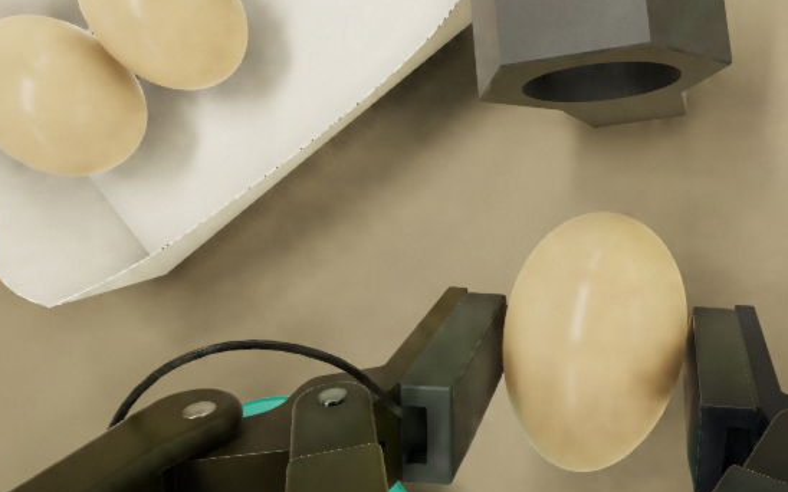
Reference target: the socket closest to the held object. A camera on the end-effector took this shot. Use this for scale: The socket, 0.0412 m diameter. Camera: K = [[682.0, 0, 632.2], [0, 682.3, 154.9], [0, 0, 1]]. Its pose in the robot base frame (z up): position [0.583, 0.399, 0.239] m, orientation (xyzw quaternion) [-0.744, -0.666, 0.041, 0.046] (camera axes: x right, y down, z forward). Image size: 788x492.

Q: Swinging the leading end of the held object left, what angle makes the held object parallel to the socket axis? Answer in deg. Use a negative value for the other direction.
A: 15
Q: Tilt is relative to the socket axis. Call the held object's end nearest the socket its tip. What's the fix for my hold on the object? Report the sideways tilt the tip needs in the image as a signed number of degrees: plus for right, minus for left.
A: -15°
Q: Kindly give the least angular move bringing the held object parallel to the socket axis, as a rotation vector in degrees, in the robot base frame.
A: [0, -9, 15]
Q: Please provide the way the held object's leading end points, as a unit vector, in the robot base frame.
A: [-0.95, 0.26, 0.15]
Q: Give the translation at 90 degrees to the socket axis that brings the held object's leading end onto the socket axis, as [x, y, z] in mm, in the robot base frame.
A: [0.0, 0.3, -13.1]
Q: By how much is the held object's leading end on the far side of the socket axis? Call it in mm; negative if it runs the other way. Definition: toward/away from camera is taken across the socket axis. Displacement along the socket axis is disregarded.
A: -13.1
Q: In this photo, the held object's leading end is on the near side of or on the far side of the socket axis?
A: Near side
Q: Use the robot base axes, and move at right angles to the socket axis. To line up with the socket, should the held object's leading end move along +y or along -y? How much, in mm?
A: 0.3 mm +y
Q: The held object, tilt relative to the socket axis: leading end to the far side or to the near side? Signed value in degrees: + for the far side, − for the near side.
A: -9
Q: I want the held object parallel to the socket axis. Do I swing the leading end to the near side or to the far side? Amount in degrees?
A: 9° to the far side
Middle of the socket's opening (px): (602, 84)
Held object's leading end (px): (614, 213)
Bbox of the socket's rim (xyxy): [522, 61, 681, 102]
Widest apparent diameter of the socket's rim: 160 px
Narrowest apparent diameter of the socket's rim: 37 px
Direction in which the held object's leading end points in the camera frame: [0.15, -0.99, -0.02]
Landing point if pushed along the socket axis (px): (598, 71)
